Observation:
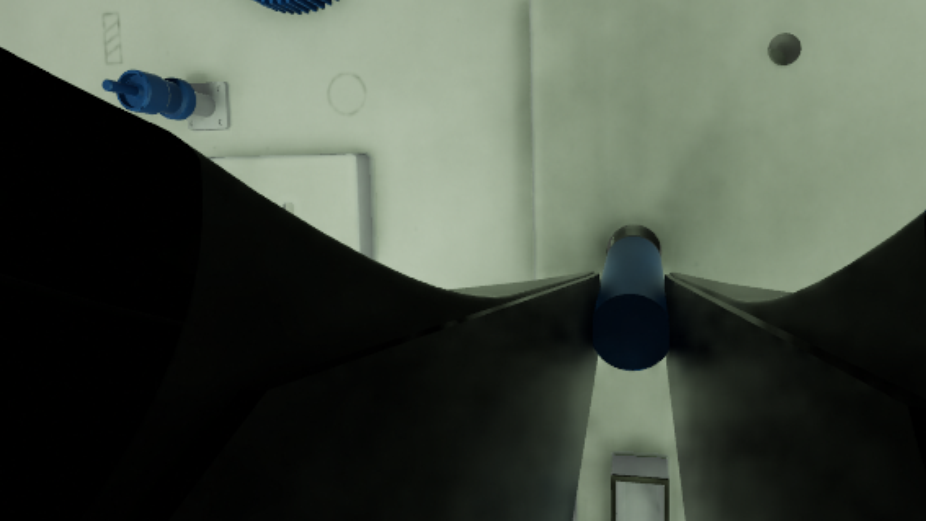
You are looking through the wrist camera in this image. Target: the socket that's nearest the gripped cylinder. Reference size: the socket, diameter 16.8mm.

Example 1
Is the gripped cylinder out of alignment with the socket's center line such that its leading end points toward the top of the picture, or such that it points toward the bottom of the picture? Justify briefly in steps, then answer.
Leading end at (633, 260)
30 mm back along its center line: (631, 297)
If it were straight, that would be at (629, 277)
The difference has a component of 19.8 px toward the bottom of the picture
At about 4.25 px/mm, that's 19.8 / 4.25 = 4.7 mm
Its back end leans asin(4.7 / 30) = 9° that way, so its leading end points toward the top of the picture
=> Up
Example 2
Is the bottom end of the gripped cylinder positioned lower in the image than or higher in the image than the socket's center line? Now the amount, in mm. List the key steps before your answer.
Leading end at (633, 260), socket at (633, 251)
Gap along the axis ≈ 6.2 mm
Pushed straight in, it lands at (634, 258)
Its miss has a component of 6.5 px toward the bottom of the picture
Scale that way ≈ 3.2 px/mm
Offset = 6.5 / 3.2 = 2.0 mm
=> Lower, 2.0 mm
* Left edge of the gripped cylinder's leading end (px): (606, 260)
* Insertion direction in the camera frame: [0.14, -0.06, 0.99]
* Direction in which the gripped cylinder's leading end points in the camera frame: [0.13, -0.22, 0.97]
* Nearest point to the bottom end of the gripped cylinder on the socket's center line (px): (633, 254)
